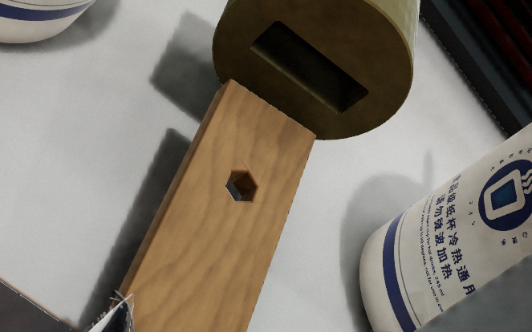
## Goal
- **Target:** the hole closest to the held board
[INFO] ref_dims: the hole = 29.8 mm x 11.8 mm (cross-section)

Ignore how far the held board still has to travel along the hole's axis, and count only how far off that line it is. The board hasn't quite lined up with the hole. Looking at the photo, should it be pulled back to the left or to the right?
It should be pulled back to the right.
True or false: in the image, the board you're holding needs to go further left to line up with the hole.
False
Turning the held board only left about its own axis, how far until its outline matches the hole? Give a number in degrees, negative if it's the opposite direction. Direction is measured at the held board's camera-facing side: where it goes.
-4
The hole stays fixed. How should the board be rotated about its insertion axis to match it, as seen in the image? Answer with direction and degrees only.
clockwise 4 degrees
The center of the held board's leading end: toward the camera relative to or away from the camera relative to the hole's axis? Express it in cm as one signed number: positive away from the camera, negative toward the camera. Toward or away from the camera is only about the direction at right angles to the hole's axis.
1.00
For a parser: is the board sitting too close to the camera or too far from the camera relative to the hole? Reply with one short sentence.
It is too far from the camera.
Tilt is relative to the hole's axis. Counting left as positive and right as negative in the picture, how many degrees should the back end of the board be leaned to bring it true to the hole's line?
-5°
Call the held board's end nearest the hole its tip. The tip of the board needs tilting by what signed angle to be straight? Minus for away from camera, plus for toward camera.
-8°
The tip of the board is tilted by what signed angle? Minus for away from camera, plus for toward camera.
+8°
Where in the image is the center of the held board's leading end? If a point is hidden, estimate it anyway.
[267, 112]
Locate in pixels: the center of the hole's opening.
[309, 69]
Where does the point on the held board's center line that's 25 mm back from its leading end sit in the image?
[232, 195]
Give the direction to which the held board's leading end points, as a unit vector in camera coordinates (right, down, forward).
[0.30, -0.77, 0.57]
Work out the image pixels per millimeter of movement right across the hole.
4.1
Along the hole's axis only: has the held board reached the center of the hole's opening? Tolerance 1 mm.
no
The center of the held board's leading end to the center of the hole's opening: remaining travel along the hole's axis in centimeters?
0.83 cm
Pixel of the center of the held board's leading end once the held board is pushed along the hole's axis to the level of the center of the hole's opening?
[274, 90]
